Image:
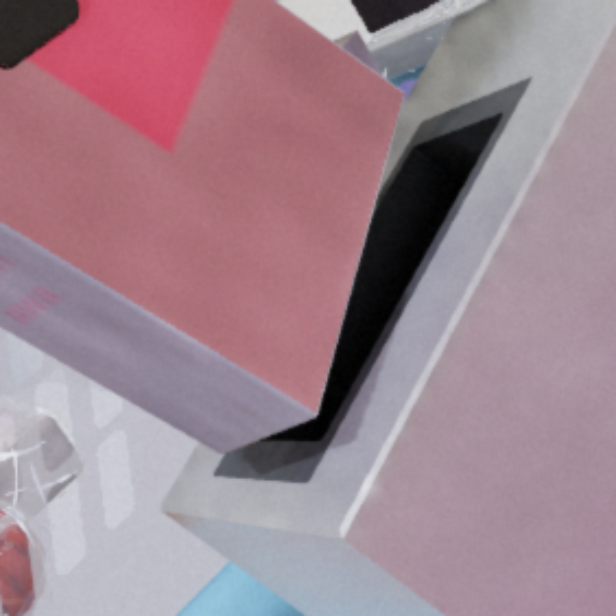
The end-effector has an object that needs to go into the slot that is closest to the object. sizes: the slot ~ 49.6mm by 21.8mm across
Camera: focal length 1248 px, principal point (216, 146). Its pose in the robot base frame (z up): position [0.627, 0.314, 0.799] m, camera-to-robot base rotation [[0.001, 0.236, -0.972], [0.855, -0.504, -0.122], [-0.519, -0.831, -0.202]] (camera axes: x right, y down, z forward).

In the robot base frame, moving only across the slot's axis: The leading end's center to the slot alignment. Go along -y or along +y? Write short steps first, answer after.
Move down in the image ≈ -3.4 mm, along [0.20, -0.93, -0.32]
Move farther from the camera ≈ 7.4 mm, along [-0.98, -0.20, -0.02]
y: -3.4 × -0.93 + 7.4 × -0.2 = 1.7 mm
So: +y
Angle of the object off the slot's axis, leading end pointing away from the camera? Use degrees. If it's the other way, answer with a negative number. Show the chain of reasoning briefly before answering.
If it were straight, the object would be seen about 71° from end-on
It's seen about 67° from end-on
Its back end leans 71 - 67 = 4° closer to the camera, so its leading end points farther from the camera
So: 4
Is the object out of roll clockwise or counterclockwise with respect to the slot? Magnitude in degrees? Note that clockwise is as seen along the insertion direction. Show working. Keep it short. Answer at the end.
Across its leading end, its midline runs from (267, 438) to (360, 123)
Matched to the slot, that would run from (239, 444) to (389, 108)
So it's rolled about 15° counterclockwise
So: 15° counterclockwise
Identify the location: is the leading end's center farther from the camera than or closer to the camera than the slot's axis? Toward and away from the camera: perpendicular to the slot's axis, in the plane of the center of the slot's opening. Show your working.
Leading end at (318, 266), slot at (373, 275)
Gap along the axis ≈ 9.0 mm
Pushed straight in, it lands at (373, 310)
Its miss has a component of 21.7 px closer to the camera
Scale that way ≈ 2.92 px/mm
Offset = 21.7 / 2.92 = 7.4 mm
So: closer
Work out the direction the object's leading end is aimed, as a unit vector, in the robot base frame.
[-0.15, 0.38, -0.91]
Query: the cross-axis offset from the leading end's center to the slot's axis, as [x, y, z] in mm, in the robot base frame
[-7.9, 1.7, 0.9]
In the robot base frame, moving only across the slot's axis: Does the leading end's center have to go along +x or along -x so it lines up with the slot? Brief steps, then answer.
Move down in the image ≈ -3.4 mm, along [0.20, -0.93, -0.32]
Move farther from the camera ≈ 7.4 mm, along [-0.98, -0.20, -0.02]
x: -3.4 × 0.2 + 7.4 × -0.98 = -7.9 mm
So: -x
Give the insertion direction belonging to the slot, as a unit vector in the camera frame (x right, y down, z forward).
[0.76, 0.62, 0.20]
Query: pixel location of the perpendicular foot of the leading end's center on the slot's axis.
(321, 233)
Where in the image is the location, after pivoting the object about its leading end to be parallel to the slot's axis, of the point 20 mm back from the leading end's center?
(192, 165)
